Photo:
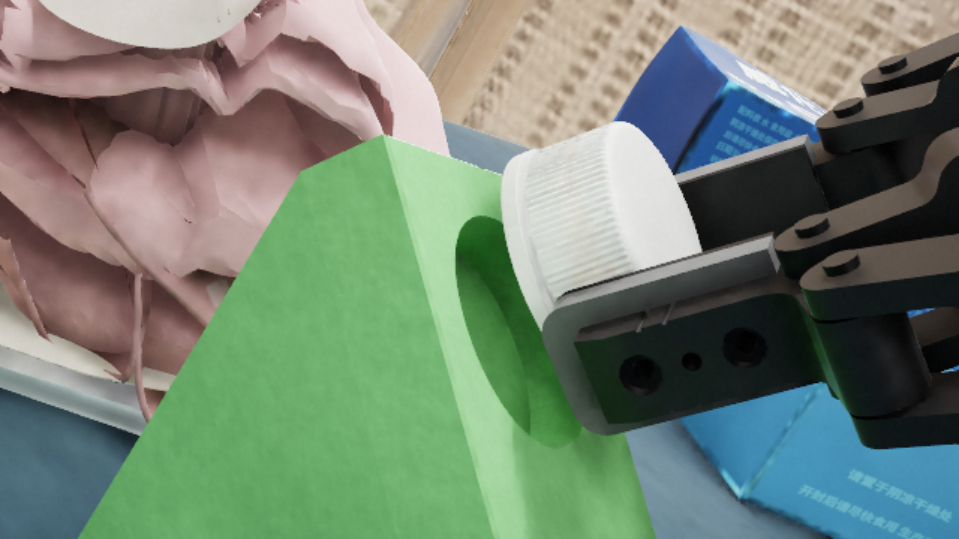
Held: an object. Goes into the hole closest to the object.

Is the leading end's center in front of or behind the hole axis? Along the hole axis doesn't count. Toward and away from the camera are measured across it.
behind

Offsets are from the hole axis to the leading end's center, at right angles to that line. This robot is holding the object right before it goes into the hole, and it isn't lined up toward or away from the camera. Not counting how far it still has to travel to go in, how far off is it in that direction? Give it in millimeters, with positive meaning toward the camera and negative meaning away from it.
-10.8 mm

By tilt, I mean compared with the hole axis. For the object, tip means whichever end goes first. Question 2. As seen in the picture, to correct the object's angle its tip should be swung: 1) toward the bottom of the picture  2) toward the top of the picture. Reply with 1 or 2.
1

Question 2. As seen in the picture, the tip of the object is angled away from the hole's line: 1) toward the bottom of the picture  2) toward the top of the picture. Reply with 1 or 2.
2

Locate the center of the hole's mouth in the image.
(522, 331)

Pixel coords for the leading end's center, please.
(558, 265)

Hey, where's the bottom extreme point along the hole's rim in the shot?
(569, 447)

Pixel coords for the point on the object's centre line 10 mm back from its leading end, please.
(613, 245)

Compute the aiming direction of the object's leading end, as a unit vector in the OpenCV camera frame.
[-0.86, 0.32, 0.39]

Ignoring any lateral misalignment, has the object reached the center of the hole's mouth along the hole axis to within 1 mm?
no

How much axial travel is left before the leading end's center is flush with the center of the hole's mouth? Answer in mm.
5.6 mm

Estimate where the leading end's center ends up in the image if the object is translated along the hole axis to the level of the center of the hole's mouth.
(528, 277)

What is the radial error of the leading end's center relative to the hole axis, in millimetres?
13.2
